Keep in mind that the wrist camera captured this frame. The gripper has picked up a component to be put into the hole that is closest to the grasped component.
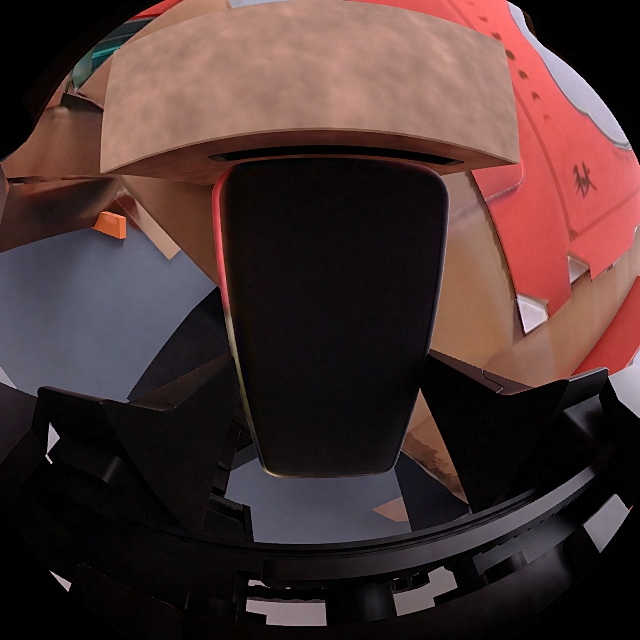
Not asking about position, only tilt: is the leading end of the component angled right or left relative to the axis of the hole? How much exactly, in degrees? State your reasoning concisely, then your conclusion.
Leading end at (332, 158)
50 mm back along its center line: (332, 302)
If it were straight, that would be at (333, 302)
The difference has a component of 0.7 px left
At about 2.78 px/mm, that's 0.7 / 2.78 = 0.3 mm
Its back end leans asin(0.3 / 50) = 0° that way
Answer: 0°
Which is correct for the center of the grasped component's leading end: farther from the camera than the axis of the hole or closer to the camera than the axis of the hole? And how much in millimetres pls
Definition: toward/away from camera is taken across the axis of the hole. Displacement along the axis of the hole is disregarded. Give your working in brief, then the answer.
Leading end at (332, 158), hole at (340, 150)
Gap along the axis ≈ 3.9 mm
Pushed straight in, it lands at (332, 147)
Its miss has a component of 2.5 px closer to the camera
Scale that way ≈ 0.68 px/mm
Offset = 2.5 / 0.68 = 3.7 mm
Answer: Closer, 3.7 mm
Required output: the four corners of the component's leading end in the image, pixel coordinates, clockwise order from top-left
(226, 162), (435, 165), (423, 168), (235, 167)
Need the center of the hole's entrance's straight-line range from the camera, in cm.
9.3 cm
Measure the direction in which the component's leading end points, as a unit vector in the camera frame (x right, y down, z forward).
[-0.01, -0.91, -0.42]
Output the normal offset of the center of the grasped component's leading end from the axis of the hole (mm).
4.6 mm
